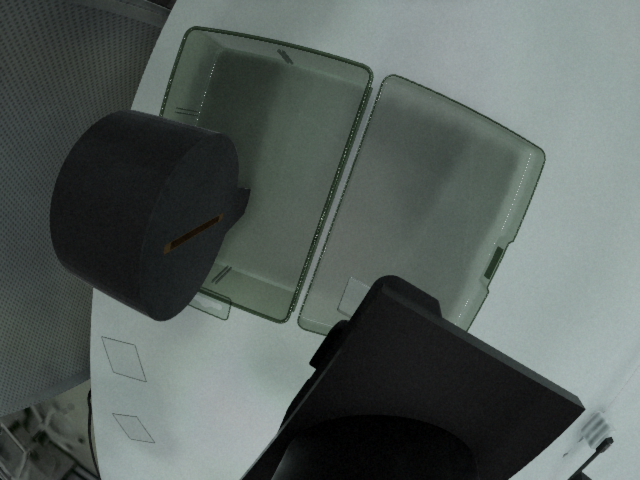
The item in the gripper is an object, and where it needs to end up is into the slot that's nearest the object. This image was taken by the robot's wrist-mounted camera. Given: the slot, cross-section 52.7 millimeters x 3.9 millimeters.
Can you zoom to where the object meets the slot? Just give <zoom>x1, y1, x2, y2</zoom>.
<zoom>140, 130, 460, 450</zoom>
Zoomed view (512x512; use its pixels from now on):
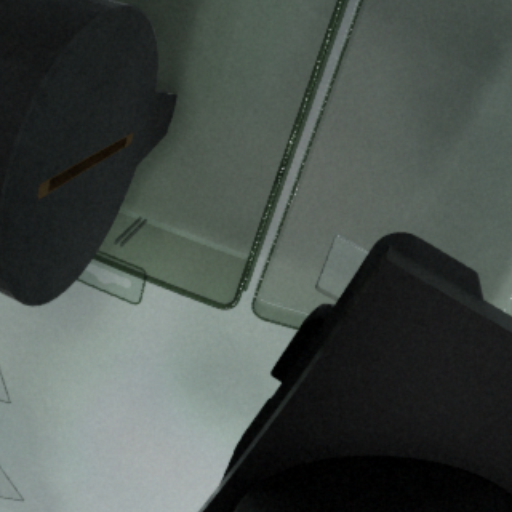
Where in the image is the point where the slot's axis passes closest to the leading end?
(341, 251)
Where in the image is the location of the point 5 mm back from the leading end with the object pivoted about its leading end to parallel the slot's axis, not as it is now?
(339, 262)
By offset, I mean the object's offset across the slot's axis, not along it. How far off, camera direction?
32.2 mm too far from the camera.
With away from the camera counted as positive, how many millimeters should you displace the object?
-32.2 mm
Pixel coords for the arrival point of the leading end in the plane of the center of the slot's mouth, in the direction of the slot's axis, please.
(118, 181)
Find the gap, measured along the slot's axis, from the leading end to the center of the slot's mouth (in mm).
80.5 mm
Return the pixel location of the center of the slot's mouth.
(92, 160)
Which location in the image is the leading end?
(326, 257)
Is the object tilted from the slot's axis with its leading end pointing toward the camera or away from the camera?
Away
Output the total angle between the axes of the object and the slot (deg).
11 degrees
